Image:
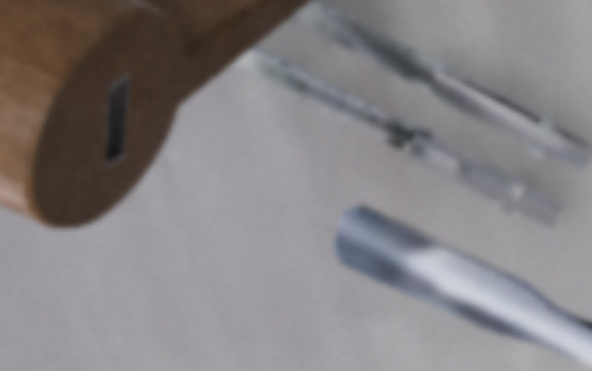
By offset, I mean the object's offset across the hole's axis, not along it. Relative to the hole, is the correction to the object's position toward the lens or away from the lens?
Away from the lens

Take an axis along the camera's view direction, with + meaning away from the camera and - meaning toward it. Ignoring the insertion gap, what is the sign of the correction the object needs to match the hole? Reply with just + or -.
+

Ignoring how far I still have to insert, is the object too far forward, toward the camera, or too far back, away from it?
It's too far forward.
